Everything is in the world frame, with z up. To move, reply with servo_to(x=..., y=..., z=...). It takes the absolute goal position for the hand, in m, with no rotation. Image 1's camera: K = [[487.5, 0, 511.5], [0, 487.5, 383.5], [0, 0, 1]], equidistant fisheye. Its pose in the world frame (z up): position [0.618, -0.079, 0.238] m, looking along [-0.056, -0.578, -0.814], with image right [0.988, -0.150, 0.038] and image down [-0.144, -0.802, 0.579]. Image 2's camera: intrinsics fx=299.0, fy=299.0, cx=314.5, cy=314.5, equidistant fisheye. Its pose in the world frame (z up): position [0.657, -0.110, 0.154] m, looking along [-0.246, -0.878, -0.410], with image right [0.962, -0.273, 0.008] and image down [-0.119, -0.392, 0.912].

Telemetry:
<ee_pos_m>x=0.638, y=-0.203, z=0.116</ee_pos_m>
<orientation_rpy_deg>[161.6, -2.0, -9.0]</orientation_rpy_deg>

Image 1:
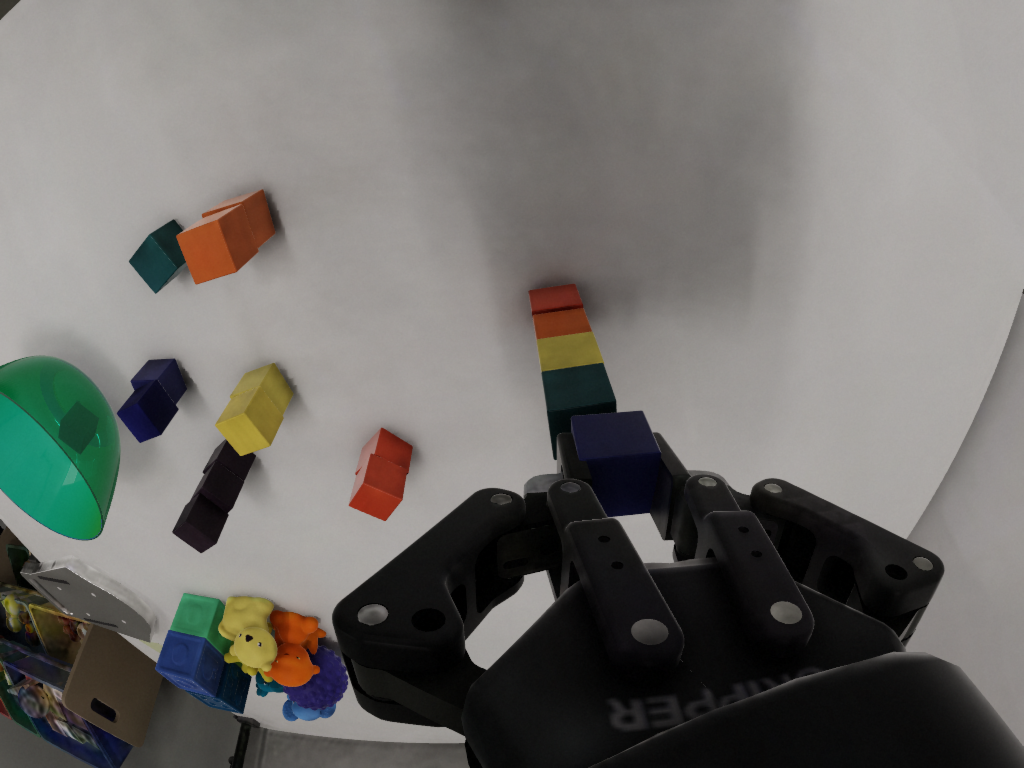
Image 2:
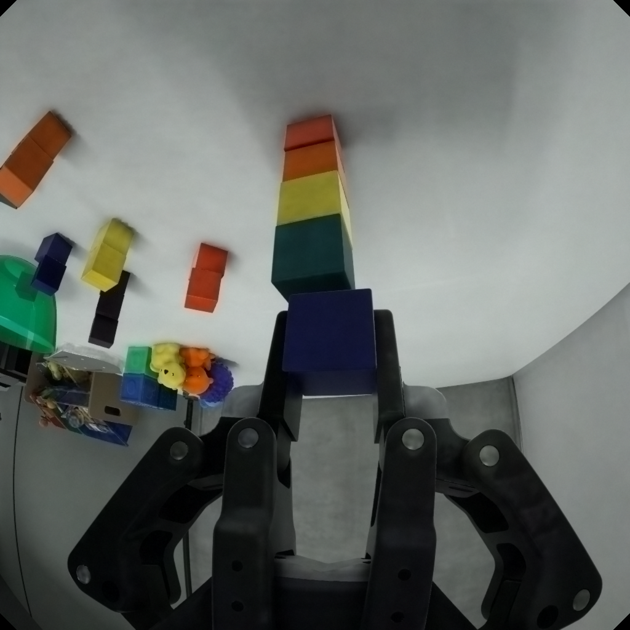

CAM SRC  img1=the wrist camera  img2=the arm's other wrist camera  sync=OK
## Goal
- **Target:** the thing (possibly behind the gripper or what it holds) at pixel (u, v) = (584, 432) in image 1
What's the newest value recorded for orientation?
[161.6, -2.0, -9.0]
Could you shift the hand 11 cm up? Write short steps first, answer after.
Now at x=0.638, y=-0.203, z=0.116
Move by x=0.000, y=0.000, z=0.110
x: 0.638 + 0.000 = 0.638
y: -0.203 + 0.000 = -0.203
z: 0.116 + 0.110 = 0.226
So: servo_to(x=0.638, y=-0.203, z=0.226)
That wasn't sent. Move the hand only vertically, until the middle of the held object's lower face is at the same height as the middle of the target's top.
servo_to(x=0.638, y=-0.203, z=0.107)
